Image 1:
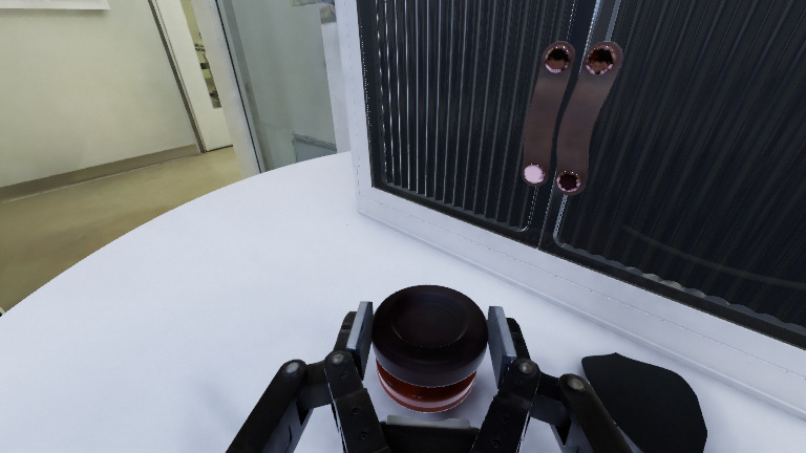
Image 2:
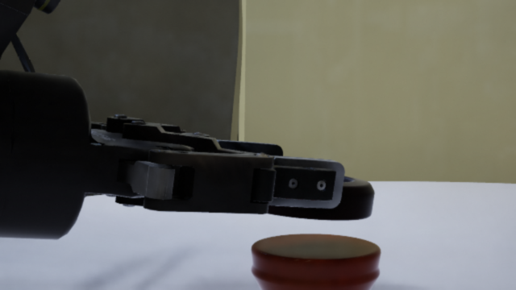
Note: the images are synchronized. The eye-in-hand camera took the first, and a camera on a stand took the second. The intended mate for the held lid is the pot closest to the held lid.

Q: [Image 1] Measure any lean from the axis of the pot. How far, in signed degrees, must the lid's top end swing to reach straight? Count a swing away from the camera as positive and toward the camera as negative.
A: -5°

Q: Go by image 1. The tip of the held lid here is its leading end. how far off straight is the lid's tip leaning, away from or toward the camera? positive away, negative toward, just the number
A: -5°

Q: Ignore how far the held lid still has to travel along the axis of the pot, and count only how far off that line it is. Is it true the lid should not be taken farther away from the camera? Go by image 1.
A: No

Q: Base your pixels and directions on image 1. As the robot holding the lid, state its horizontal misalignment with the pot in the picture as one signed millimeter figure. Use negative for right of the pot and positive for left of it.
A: -1 mm

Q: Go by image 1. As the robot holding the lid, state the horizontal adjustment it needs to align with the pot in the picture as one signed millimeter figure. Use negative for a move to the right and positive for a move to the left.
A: +1 mm

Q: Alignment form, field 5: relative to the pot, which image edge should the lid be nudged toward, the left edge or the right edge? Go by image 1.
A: Left edge
